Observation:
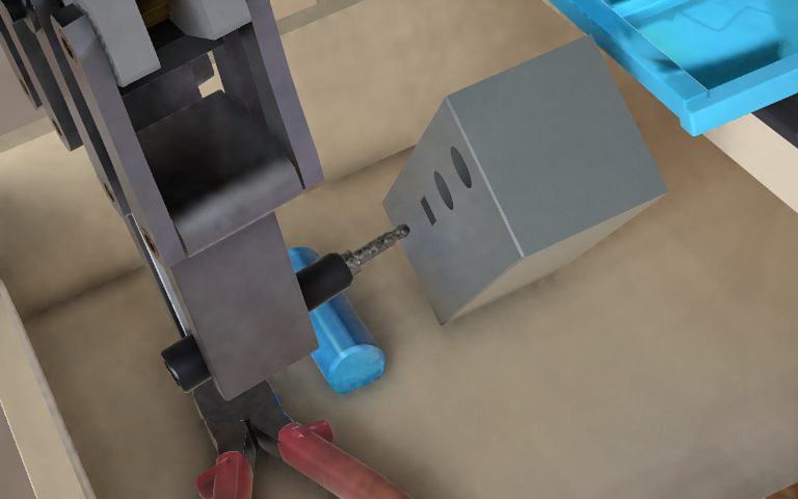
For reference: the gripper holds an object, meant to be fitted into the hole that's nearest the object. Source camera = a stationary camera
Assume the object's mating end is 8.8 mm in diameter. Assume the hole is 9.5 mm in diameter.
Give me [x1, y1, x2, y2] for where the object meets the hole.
[280, 50, 560, 330]
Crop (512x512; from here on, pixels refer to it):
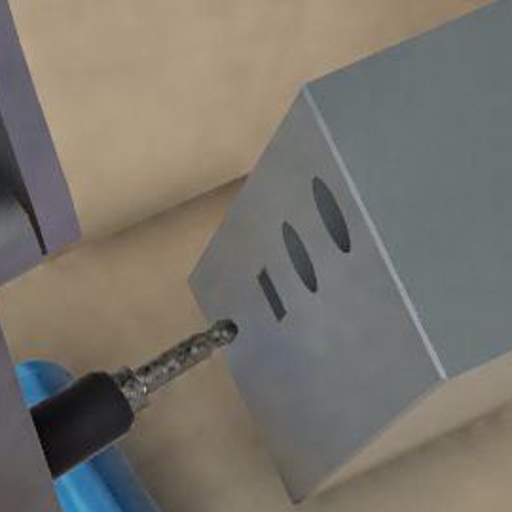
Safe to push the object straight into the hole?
Not yet. Swing the object's back end 7° toward the top of the picture, pivoting on its leading end. Move the object 4.3 mm toward the top of the picture and 3.6 mm nearer to the camera. Then guide it straight in.
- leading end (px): x=235, y=324
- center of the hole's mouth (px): x=299, y=257
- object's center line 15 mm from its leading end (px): x=133, y=387
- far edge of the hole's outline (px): x=291, y=261
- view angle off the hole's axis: 76°
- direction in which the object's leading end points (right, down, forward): [0.83, -0.51, 0.22]
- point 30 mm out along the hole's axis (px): x=77, y=356
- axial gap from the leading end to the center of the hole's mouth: 9.9 mm
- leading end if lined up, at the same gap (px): x=226, y=289
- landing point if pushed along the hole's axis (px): x=307, y=292
